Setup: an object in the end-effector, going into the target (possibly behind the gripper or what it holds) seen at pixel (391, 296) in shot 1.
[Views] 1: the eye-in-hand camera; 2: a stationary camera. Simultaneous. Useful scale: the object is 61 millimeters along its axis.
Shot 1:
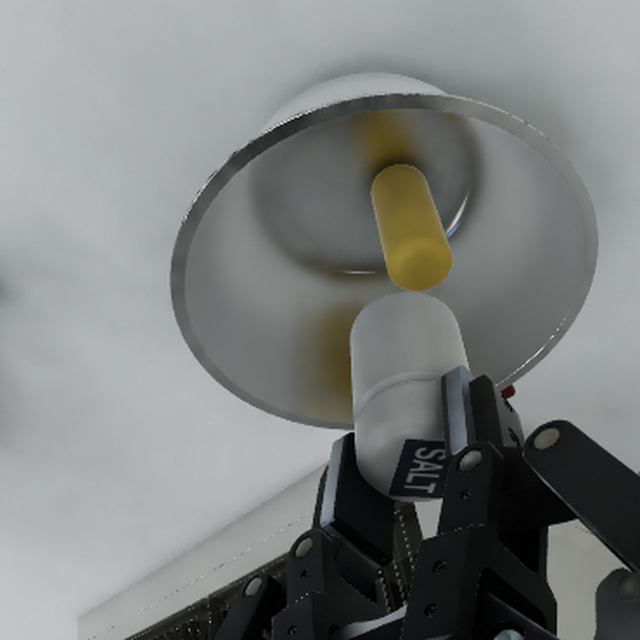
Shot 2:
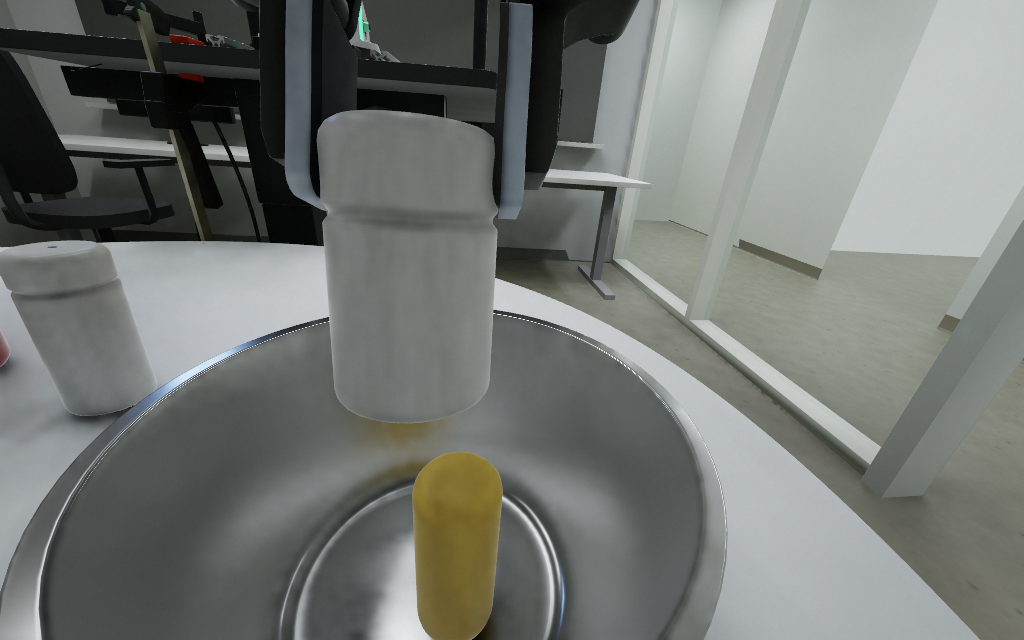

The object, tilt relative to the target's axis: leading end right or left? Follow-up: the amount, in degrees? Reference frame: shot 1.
3.7 degrees right

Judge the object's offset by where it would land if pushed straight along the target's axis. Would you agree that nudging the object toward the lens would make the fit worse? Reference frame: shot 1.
No

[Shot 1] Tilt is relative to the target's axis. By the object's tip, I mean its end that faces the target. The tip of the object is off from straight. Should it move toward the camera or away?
toward

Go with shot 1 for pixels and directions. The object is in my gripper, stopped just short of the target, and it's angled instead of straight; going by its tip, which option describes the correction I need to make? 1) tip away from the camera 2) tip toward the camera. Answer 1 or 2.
2
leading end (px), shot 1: (404, 332)
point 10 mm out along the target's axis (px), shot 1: (396, 316)
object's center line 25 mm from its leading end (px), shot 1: (411, 383)
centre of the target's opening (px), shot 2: (428, 408)
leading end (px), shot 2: (415, 388)
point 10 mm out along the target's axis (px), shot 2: (427, 378)
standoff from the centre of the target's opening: 11.6 mm
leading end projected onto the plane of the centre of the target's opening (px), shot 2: (417, 424)
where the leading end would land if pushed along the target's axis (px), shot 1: (398, 309)

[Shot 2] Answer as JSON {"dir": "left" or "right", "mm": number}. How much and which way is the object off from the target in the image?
{"dir": "left", "mm": 3.1}
